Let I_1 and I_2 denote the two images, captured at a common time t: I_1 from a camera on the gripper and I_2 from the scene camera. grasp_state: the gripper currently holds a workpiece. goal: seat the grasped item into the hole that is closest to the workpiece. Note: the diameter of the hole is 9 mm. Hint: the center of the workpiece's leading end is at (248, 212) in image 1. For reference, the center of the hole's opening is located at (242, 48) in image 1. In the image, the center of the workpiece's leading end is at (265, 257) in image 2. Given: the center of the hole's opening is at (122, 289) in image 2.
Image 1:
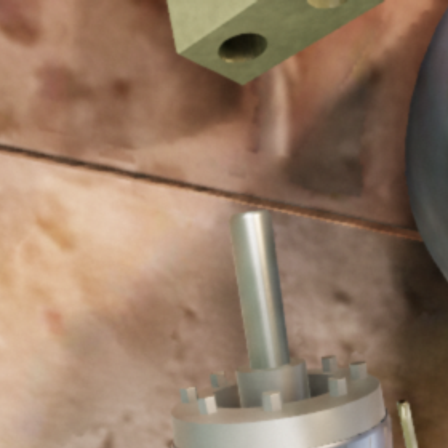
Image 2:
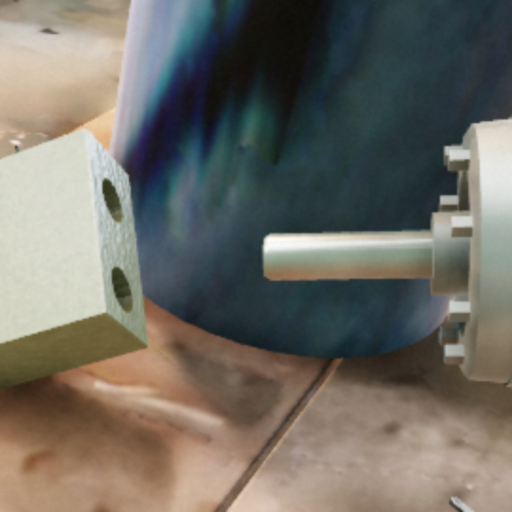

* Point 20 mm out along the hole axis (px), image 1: (263, 161)
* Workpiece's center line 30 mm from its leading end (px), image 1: (271, 374)
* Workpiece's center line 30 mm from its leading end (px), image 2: (444, 254)
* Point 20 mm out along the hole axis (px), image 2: (222, 259)
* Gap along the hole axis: 28 mm
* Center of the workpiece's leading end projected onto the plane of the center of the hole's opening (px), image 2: (118, 301)
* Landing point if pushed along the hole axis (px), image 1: (219, 53)

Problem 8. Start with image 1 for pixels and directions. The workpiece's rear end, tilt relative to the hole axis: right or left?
Left

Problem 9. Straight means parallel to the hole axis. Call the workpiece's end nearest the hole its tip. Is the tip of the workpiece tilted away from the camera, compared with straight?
No
